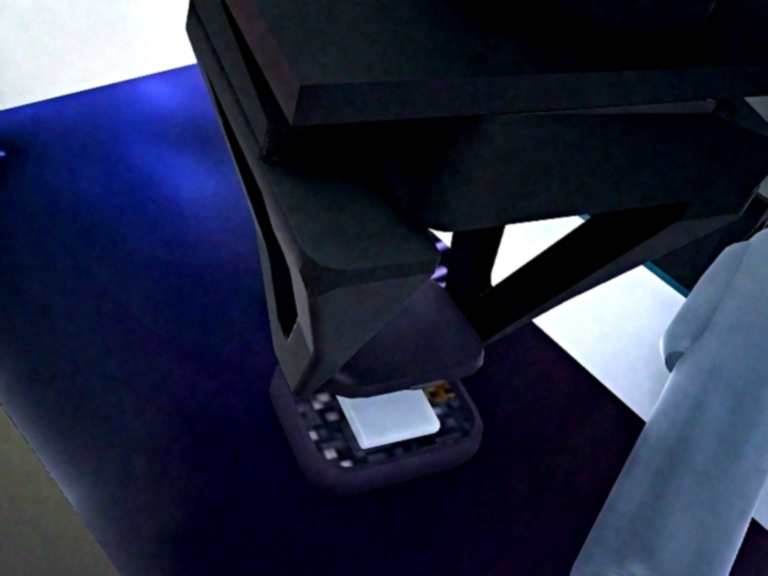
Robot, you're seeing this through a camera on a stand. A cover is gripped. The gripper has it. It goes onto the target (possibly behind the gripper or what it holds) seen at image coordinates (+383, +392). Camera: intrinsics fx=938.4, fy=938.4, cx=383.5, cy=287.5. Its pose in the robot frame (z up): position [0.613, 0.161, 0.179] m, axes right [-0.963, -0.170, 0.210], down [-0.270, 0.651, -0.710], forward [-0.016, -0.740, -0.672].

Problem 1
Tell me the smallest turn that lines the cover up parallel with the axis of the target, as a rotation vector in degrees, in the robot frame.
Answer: [-5, -2, 0]
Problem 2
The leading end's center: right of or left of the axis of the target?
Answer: left
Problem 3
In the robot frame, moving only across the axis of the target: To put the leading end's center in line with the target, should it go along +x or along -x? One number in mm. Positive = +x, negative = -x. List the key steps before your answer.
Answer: Move right ≈ 4.4 mm, along [-1.00, 0.05, 0.00]
Move farther from the camera ≈ -7.6 mm, along [-0.05, -1.00, 0.00]
x: 4.4 × -1.0 + -7.6 × -0.05 = -4.0 mm
Answer: -4.0
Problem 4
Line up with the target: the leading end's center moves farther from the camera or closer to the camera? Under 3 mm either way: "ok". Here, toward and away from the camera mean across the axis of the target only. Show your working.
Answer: Leading end at (381, 335), target at (383, 392)
Gap along the axis ≈ 9.8 mm
Pushed straight on, it lands at (372, 363)
Its miss has a component of 24.1 px farther from the camera
Scale that way ≈ 3.18 px/mm
Offset = 24.1 / 3.18 = 7.6 mm
Answer: closer
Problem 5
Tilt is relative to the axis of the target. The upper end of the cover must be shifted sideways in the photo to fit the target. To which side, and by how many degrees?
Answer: Right, 3°
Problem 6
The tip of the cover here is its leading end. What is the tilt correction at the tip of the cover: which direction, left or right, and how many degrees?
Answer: Left, 3°
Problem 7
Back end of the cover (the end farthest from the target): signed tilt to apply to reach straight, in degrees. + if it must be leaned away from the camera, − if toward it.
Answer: -5°
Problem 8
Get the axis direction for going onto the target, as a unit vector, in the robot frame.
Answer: [0.00, 0.00, -1.00]
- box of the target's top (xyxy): [324, 346, 444, 442]
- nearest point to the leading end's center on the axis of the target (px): (392, 364)
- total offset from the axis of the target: 8.7 mm
